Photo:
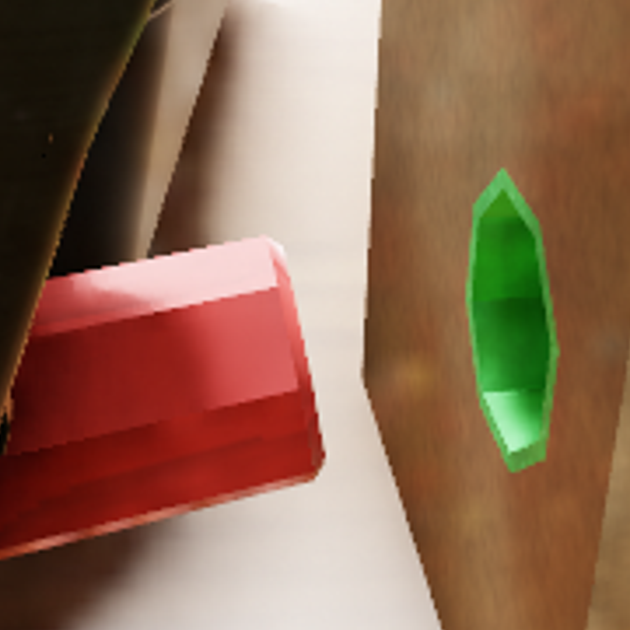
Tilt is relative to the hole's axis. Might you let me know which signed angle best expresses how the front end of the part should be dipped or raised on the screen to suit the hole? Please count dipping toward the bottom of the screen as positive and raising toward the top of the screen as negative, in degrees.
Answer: +8°

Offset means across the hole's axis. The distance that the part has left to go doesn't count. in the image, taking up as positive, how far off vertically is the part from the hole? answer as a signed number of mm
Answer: -1.1 mm

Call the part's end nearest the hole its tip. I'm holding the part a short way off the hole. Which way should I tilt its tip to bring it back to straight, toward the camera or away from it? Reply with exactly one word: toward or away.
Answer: away

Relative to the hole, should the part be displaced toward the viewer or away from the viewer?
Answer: Away from the viewer

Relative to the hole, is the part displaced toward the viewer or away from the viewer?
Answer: Toward the viewer

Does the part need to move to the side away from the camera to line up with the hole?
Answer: Yes
